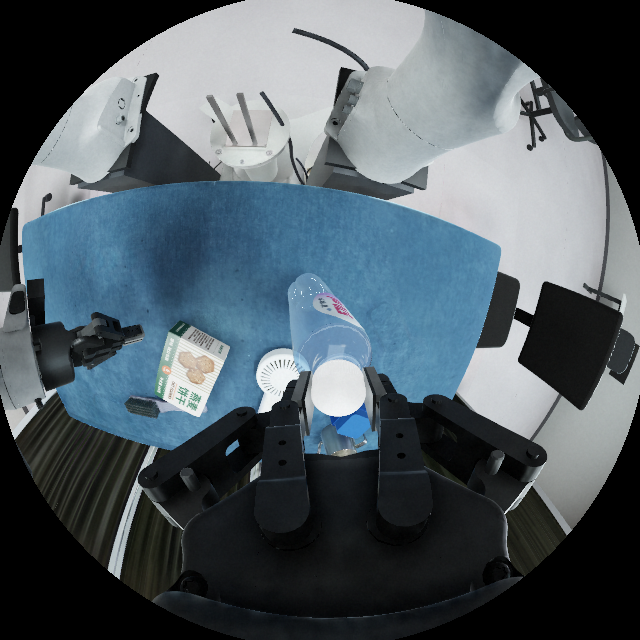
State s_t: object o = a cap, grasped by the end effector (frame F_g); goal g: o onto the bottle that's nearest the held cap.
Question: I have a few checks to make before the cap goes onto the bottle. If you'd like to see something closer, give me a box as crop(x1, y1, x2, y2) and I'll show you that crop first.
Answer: crop(270, 300, 390, 420)
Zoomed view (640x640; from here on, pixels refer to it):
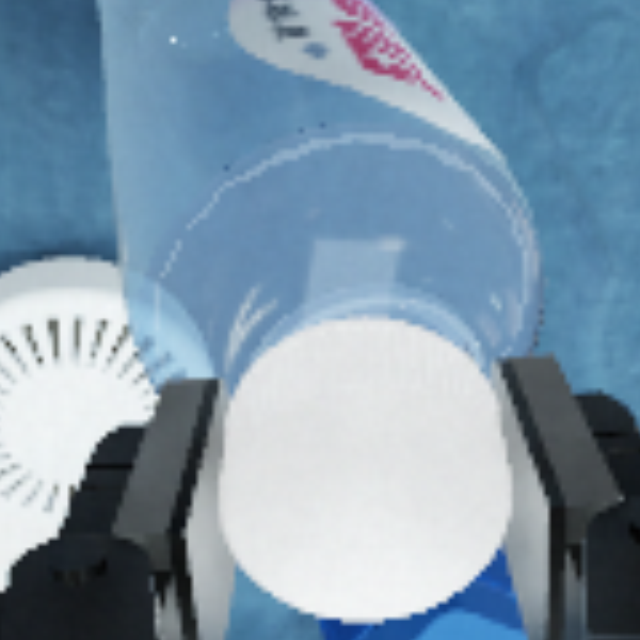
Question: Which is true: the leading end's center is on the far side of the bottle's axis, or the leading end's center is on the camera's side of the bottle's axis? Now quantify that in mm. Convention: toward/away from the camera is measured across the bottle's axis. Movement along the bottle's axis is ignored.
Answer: Camera's side, 5.0 mm
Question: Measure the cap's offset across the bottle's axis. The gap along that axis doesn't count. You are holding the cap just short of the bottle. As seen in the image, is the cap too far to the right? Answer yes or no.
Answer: No
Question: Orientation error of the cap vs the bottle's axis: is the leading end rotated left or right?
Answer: Right
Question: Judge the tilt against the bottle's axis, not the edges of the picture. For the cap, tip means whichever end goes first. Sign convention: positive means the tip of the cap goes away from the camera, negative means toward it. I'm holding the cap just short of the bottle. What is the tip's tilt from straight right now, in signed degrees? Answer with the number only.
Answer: 9
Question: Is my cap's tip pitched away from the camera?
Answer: Yes.
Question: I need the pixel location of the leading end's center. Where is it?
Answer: (363, 441)
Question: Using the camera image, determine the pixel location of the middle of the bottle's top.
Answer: (368, 404)
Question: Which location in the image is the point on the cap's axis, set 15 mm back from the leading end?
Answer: (365, 514)
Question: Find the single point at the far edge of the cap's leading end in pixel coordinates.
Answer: (400, 546)
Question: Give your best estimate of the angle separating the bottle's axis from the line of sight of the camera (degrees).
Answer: 38°
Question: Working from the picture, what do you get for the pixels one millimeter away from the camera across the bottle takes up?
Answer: 6.2
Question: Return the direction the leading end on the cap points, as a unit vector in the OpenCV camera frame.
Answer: [0.05, -0.27, 0.96]
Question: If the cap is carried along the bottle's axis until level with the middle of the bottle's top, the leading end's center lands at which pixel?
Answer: (341, 381)
